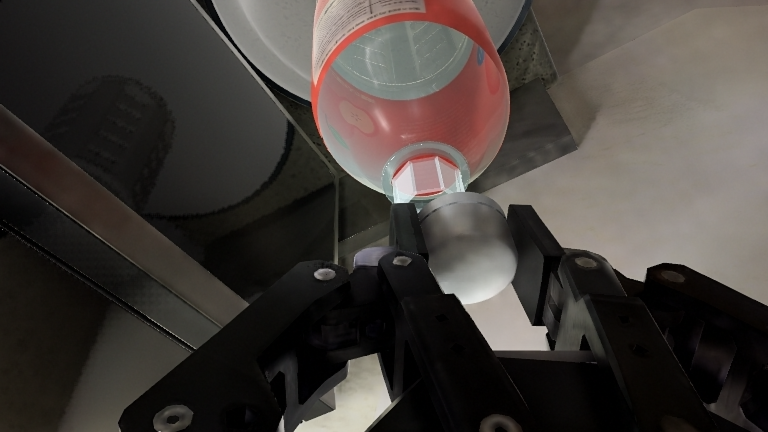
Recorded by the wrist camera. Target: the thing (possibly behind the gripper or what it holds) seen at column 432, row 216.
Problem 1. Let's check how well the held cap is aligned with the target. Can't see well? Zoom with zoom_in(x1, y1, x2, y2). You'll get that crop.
zoom_in(370, 120, 580, 330)
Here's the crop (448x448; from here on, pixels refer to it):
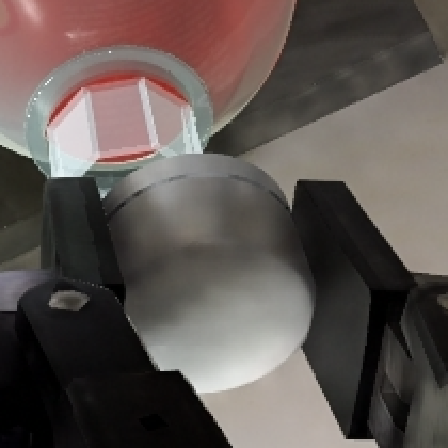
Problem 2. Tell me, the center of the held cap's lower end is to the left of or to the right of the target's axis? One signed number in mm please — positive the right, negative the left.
+7.7
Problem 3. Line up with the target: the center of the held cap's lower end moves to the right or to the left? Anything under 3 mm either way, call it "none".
left
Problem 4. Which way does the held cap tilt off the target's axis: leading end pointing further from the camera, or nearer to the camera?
further
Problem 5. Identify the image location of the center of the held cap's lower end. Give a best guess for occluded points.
[189, 233]
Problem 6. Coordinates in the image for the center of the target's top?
[132, 206]
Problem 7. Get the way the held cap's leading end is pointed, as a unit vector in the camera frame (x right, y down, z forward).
[-0.04, -0.62, 0.78]
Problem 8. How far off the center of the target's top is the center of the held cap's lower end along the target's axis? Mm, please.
7.0 mm
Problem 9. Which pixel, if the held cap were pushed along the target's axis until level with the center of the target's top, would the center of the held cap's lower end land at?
[182, 203]
